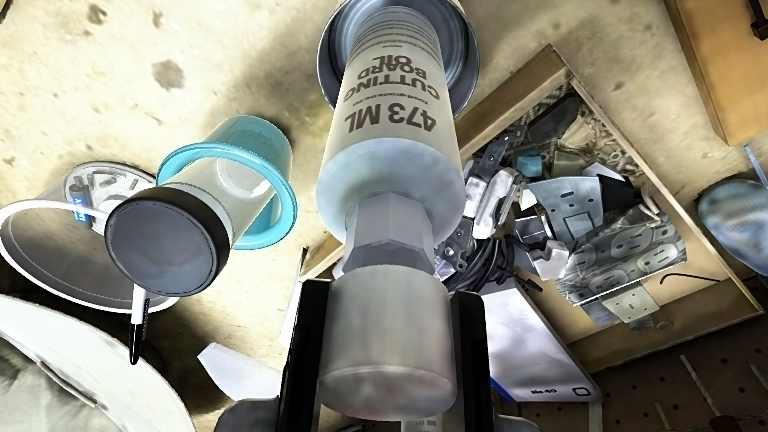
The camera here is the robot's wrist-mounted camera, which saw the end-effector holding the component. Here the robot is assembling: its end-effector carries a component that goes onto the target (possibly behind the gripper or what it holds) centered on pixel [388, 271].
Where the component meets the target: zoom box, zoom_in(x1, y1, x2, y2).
zoom_in(300, 172, 560, 432)
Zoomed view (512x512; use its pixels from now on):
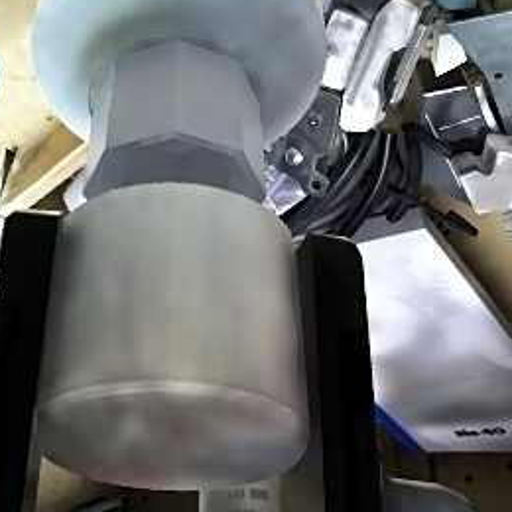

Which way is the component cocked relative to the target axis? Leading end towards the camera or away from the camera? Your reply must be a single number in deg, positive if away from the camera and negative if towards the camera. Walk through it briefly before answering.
If it were straight, the component would be seen about 54° from end-on
It's seen about 59° from end-on
Its rear end leans 59 - 54 = 5° away from the camera, so its leading end points towards the camera
Answer: -5

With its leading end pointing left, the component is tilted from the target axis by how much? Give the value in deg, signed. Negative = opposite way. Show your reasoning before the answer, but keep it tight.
Leading end at [174, 252]
20 mm back along its center line: [169, 399]
If it were straight, that would be at [170, 393]
The difference has a component of 0.2 px left
At about 8.51 px/mm, that's 0.2 / 8.51 = 0.0 mm
Its rear end leans asin(0.0 / 20) = 0° that way
Answer: 0

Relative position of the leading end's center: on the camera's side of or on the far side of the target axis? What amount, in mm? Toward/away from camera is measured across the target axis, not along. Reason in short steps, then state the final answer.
Leading end at [174, 252], target at [173, 195]
Gap along the axis ≈ 11.2 mm
Pushed straight on, it lands at [176, 188]
Its miss has a component of 7.0 px towards the camera
Scale that way ≈ 4.46 px/mm
Offset = 7.0 / 4.46 = 1.6 mm
Answer: camera's side, 1.6 mm

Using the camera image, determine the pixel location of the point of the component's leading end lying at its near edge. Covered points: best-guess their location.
[176, 180]

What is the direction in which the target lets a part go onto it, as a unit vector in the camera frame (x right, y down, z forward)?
[0.03, -0.67, 0.74]
